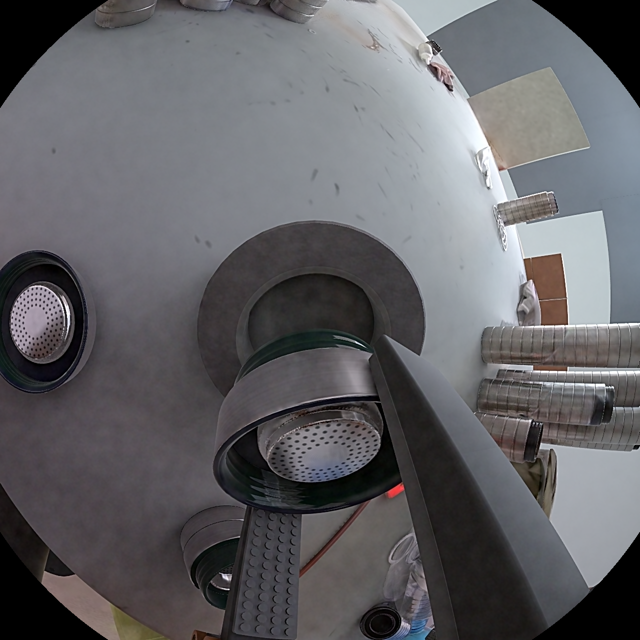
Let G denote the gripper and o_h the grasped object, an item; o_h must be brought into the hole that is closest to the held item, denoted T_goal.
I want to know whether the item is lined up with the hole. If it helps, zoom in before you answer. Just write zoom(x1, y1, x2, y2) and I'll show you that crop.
zoom(140, 240, 440, 540)
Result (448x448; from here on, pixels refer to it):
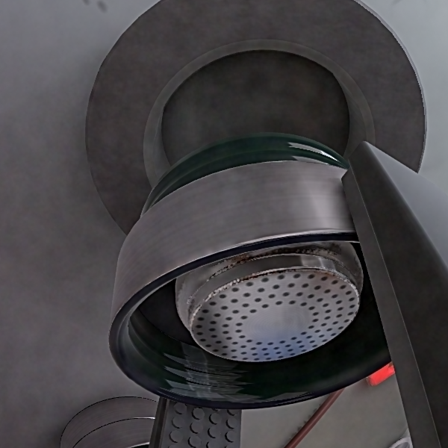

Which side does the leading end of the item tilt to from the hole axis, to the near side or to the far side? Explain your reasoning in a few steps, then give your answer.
Leading end at [256, 228]
30 mm back along its center line: [277, 323]
If it were straight, that would be at [268, 314]
The difference has a component of 11.9 px to the far side
At about 2.96 px/mm, that's 11.9 / 2.96 = 4.0 mm
Its tail end leans asin(4.0 / 30) = 8° that way, so its leading end points to the near side
Final answer: near side

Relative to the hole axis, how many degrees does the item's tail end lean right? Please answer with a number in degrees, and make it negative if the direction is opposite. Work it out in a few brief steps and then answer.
Leading end at [256, 228]
30 mm back along its center line: [277, 323]
If it were straight, that would be at [268, 314]
The difference has a component of 7.3 px right
At about 4.84 px/mm, that's 7.3 / 4.84 = 1.5 mm
Its tail end leans asin(1.5 / 30) = 3° that way, so its leading end points left
Final answer: +3

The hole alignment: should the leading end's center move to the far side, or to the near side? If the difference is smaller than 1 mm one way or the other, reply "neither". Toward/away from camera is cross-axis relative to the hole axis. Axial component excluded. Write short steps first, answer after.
Leading end at [256, 228], hole at [261, 158]
Gap along the axis ≈ 14.8 mm
Pushed straight in, it lands at [252, 198]
Its miss has a component of 38.8 px to the far side
Scale that way ≈ 3.0 px/mm
Offset = 38.8 / 3.0 = 12.9 mm
Final answer: near side

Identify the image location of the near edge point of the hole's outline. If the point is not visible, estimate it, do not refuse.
[246, 50]

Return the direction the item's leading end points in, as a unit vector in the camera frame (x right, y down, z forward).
[-0.17, -0.47, 0.87]

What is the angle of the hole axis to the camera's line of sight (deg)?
27
